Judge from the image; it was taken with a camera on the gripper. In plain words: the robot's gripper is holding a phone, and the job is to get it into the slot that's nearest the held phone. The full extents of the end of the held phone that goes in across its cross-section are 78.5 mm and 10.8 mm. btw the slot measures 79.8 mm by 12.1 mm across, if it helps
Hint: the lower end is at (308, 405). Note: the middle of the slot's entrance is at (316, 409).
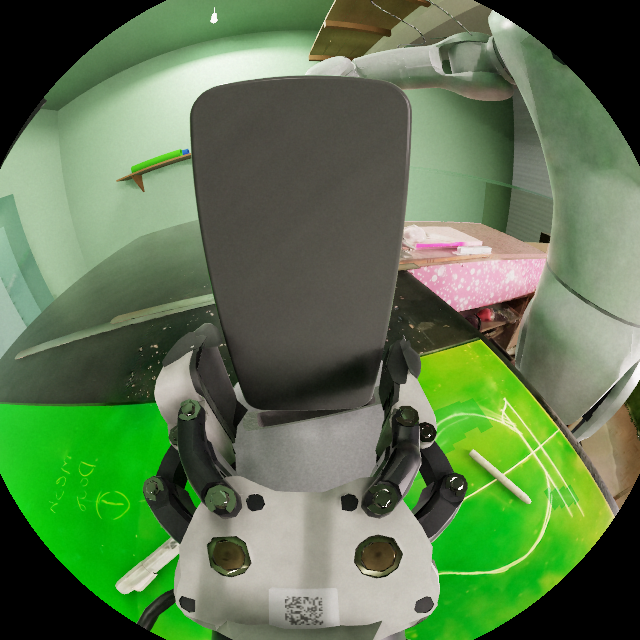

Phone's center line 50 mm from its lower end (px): (305, 346)
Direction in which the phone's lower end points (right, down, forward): [0.00, 0.82, 0.57]
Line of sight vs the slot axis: 35 degrees
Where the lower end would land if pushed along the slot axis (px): (309, 410)
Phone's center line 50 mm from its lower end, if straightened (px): (299, 346)

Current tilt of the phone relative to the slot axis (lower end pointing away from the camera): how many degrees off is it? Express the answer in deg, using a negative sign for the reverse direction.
+1

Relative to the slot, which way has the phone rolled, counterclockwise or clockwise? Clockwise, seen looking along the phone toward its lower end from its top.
Clockwise

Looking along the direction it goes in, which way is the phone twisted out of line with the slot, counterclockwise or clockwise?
It's twisted 10° clockwise out of line.

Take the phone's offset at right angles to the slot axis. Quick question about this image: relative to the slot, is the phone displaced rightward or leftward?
It's displaced leftward.

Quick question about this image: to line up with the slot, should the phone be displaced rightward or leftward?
It should be displaced rightward.

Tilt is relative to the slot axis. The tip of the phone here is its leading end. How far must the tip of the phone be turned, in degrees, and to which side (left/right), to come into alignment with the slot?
3 degrees, right
